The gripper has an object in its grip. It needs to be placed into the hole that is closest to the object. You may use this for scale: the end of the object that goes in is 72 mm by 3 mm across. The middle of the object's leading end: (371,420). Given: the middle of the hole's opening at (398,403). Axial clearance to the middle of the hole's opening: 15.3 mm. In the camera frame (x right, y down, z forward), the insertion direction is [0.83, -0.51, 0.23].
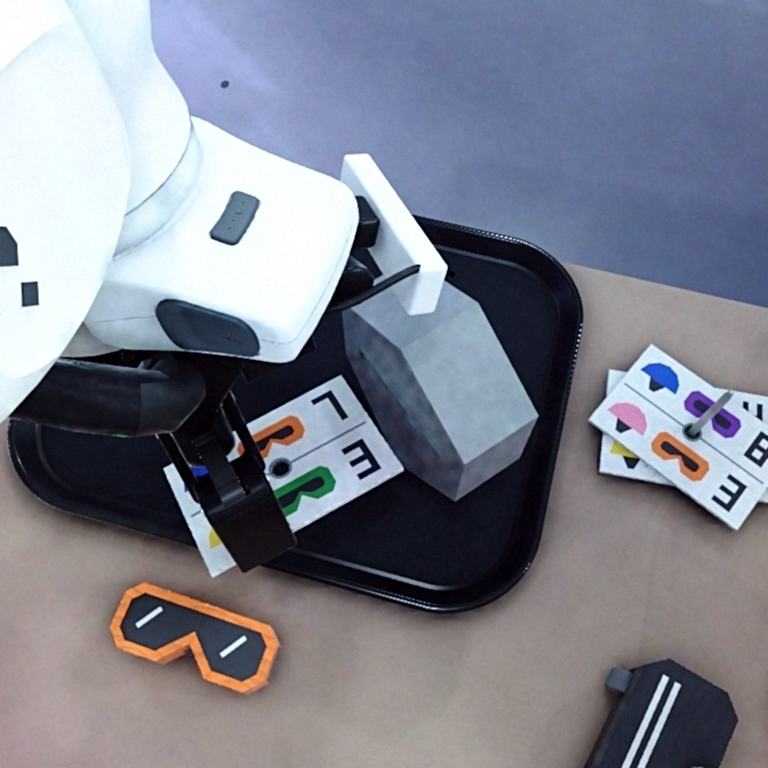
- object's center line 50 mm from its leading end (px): (289,465)
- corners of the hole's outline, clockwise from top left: (358,346), (440,457), (439,462), (358,353)
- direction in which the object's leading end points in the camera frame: [0.87, -0.46, 0.18]
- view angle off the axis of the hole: 77 degrees
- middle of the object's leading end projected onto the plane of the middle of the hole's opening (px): (394,406)

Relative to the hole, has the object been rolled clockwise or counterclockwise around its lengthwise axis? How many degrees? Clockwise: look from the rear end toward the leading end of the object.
counterclockwise, 13 degrees

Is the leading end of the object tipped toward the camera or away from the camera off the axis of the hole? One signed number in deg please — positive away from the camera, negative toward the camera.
-3

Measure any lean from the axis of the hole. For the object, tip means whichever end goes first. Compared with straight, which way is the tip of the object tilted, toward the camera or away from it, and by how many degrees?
Toward the camera, 3°

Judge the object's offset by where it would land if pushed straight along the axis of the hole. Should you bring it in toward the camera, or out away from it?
In toward the camera

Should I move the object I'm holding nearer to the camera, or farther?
I should move it nearer.

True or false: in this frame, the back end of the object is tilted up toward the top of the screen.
True

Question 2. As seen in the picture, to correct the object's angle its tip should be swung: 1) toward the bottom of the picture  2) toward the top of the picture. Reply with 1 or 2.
2
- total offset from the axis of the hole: 11.1 mm
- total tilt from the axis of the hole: 4 degrees
